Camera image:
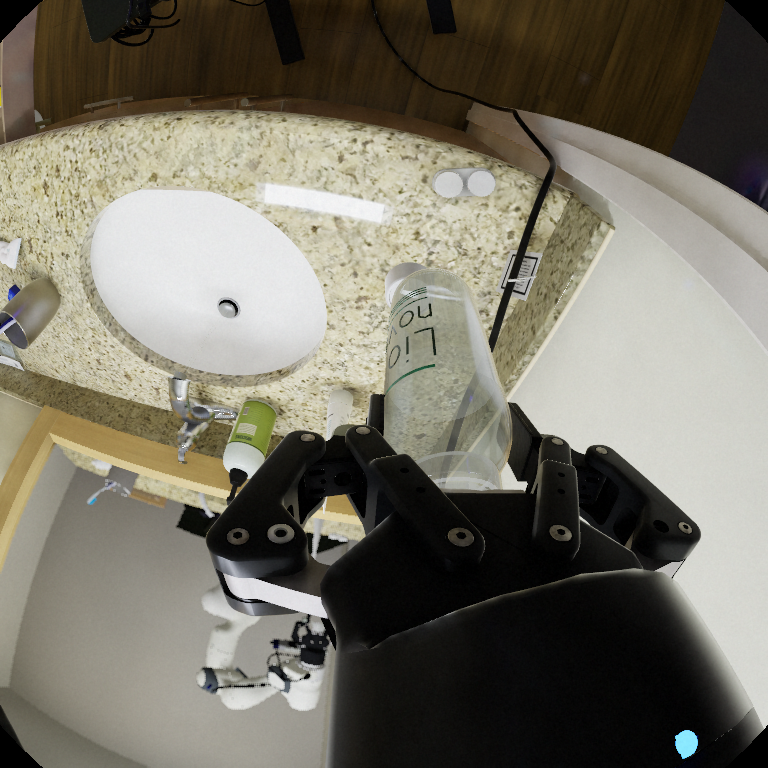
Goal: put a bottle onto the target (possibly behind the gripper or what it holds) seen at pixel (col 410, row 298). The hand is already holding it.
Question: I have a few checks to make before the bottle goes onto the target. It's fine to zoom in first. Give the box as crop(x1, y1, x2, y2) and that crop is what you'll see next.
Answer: crop(350, 230, 560, 440)
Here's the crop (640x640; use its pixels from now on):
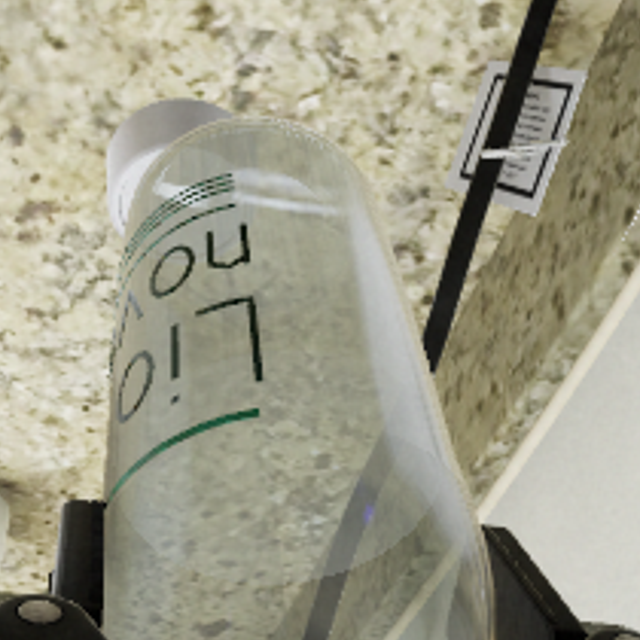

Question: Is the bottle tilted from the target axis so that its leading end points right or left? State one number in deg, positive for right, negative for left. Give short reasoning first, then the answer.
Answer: Leading end at (251, 222)
50 mm back along its center line: (268, 364)
If it were straight, that would be at (265, 370)
The difference has a component of 3.6 px right
At about 5.35 px/mm, that's 3.6 / 5.35 = 0.7 mm
Its tail end leans asin(0.7 / 50) = 1° that way, so its leading end points left
So: -1

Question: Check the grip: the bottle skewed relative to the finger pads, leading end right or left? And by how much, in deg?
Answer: 0°

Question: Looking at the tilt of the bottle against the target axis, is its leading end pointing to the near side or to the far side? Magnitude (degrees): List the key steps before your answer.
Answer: If it were straight, the bottle would be seen about 34° from end-on
It's seen about 32° from end-on
Its tail end leans 34 - 32 = 2° to the near side, so its leading end points to the far side
So: 2° to the far side
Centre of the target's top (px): (183, 207)
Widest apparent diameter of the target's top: 145 px
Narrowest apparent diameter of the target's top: 120 px
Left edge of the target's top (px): (110, 211)
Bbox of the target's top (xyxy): [111, 145, 254, 265]
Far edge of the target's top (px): (187, 266)
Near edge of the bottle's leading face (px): (248, 113)
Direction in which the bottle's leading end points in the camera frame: [0.04, -0.71, 0.71]
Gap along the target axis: 5.8 mm
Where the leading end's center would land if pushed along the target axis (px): (250, 208)
